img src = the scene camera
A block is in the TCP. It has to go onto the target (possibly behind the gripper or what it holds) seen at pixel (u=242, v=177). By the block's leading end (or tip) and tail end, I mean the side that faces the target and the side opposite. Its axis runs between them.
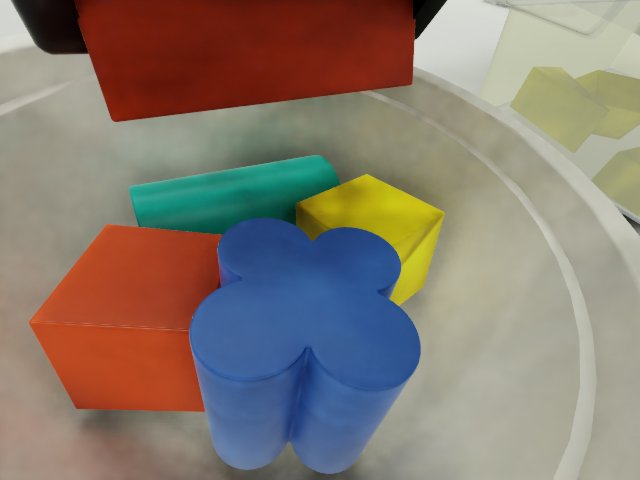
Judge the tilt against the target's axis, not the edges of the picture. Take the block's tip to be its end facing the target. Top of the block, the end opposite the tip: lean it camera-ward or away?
Camera-ward

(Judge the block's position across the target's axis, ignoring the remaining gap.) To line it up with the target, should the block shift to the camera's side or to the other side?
the other side

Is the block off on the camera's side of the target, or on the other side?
the camera's side

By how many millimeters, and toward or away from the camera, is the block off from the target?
7.6 mm toward the camera.

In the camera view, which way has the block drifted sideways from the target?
To the right

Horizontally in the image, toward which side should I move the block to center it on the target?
The left.

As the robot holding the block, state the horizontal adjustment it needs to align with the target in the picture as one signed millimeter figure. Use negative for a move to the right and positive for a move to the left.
+5.0 mm

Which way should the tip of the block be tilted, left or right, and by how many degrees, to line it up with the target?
Left, 10 degrees

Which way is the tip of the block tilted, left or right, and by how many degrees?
Right, 10 degrees
